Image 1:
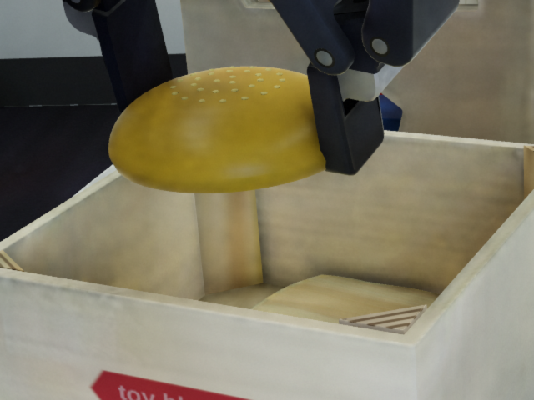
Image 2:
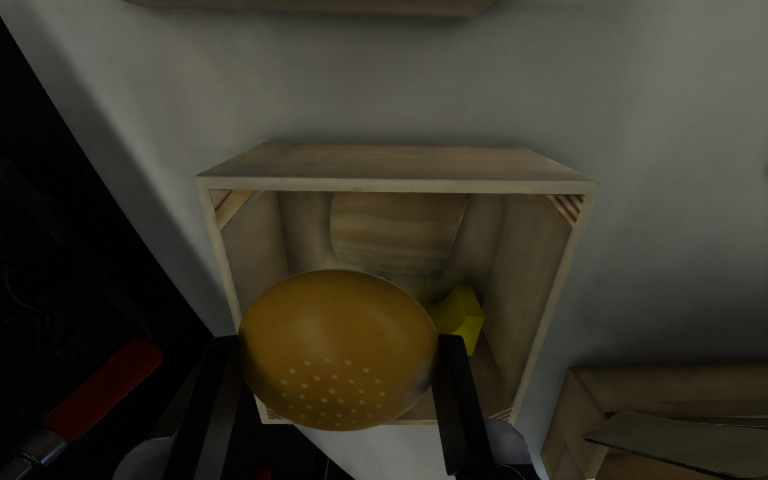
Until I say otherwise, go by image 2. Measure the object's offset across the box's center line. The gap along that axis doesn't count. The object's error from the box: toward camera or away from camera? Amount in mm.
Toward camera, 4.5 mm.
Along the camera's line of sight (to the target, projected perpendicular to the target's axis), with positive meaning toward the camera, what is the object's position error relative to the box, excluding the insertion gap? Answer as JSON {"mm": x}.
{"mm": 4.5}
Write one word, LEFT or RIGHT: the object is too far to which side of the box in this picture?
LEFT
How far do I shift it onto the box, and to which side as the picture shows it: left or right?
19.6 mm to the right
